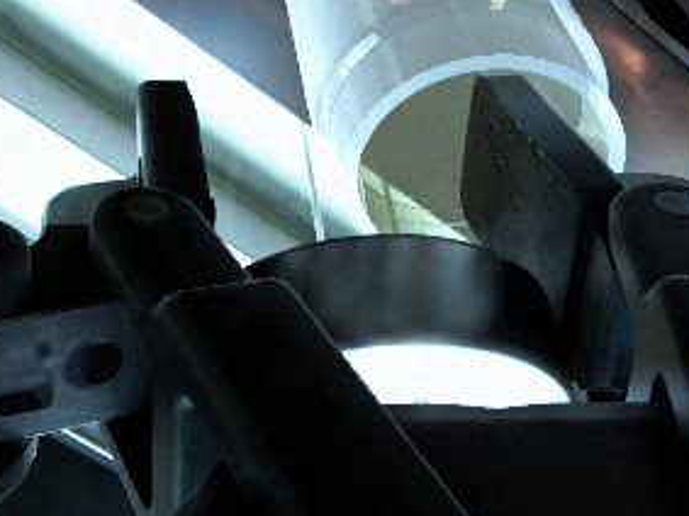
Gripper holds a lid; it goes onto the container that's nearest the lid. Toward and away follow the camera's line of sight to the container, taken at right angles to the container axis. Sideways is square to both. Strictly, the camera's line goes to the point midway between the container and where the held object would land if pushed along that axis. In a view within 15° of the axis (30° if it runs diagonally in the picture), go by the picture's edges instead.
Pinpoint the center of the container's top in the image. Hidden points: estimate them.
(481, 171)

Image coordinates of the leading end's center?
(362, 331)

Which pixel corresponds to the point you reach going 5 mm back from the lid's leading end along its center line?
(368, 367)

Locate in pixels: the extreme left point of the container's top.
(345, 208)

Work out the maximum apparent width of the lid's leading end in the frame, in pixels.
366

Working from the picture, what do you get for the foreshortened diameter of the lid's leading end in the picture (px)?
175

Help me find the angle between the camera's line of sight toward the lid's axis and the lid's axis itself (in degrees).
62

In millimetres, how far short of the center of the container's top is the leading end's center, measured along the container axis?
26.7 mm

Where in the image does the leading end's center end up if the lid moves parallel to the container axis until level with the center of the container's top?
(332, 197)

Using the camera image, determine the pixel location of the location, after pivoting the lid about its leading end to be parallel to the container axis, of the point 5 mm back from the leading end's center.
(368, 360)

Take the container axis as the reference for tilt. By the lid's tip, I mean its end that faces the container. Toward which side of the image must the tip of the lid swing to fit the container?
Left

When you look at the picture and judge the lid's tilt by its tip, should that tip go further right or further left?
The tip should go further left.

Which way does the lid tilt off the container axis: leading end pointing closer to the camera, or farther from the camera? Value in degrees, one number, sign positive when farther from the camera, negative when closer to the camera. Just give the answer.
-16

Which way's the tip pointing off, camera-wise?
Toward the camera.
